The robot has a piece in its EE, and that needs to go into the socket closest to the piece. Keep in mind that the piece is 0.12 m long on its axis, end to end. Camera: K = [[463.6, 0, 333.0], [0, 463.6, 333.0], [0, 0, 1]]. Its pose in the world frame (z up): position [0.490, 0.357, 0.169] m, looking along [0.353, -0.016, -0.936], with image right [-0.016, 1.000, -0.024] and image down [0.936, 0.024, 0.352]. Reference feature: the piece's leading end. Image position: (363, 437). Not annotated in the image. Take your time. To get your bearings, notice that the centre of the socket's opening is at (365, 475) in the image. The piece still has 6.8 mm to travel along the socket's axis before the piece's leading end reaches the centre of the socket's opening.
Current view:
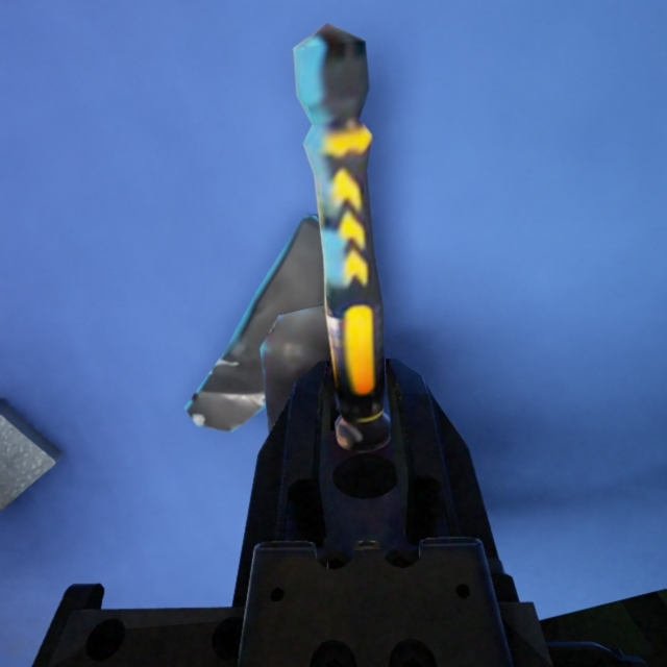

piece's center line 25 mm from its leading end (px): (359, 383)
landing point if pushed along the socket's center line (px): (364, 449)

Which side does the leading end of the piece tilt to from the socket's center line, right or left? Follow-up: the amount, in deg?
1° right

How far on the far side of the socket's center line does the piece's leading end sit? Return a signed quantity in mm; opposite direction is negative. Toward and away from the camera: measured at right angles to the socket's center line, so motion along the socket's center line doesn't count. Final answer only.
11

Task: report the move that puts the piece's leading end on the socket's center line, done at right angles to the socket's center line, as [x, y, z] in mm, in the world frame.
[2.8, 0.2, 10.4]

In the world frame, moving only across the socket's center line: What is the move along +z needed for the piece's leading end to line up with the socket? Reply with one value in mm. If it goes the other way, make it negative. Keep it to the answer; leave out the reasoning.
10

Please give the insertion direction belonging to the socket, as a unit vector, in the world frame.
[0.96, 0.09, -0.26]

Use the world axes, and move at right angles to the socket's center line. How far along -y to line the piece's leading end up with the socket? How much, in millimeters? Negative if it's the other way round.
0

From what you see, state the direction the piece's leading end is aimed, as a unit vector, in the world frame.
[0.96, 0.10, -0.27]
